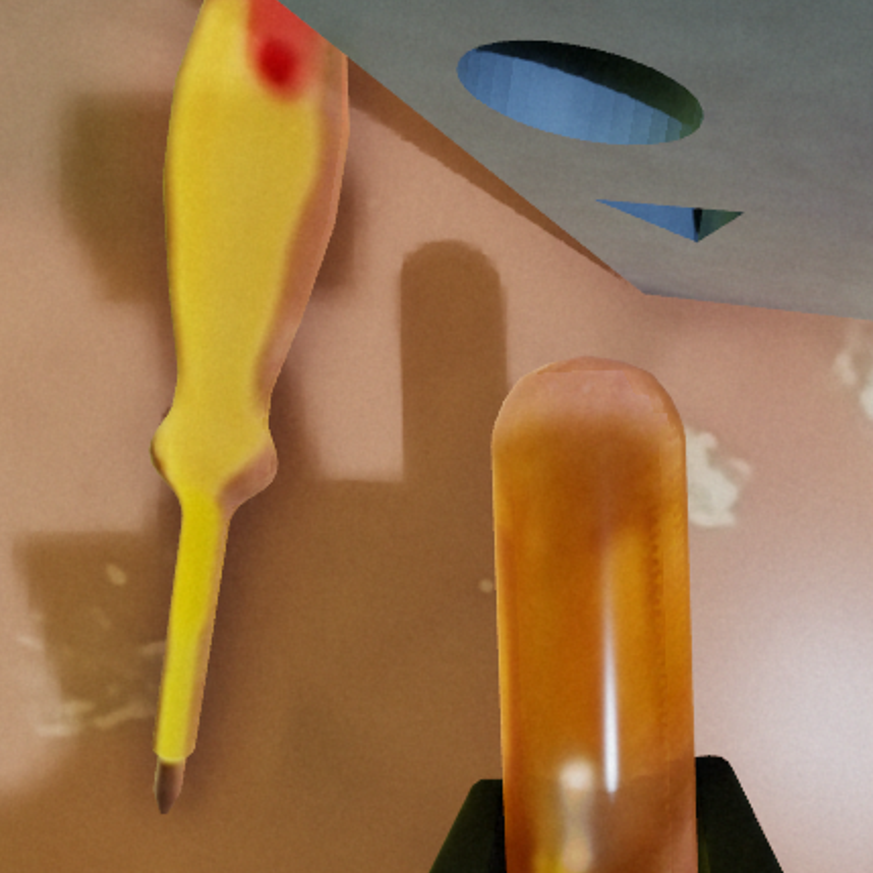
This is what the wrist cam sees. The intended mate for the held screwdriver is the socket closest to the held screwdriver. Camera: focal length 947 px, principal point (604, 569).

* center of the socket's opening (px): (580, 98)
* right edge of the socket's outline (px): (702, 123)
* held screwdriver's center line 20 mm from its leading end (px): (592, 562)
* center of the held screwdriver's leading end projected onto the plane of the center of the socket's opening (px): (625, 118)
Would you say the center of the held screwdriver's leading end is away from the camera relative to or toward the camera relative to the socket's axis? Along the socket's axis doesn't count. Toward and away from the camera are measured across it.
away
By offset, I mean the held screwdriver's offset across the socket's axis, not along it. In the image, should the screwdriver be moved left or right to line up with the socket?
Left
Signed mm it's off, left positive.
-4.3 mm
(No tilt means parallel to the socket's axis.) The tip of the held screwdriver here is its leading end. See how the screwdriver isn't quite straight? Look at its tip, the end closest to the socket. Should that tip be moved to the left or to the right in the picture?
Right
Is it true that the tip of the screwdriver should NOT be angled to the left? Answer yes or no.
yes
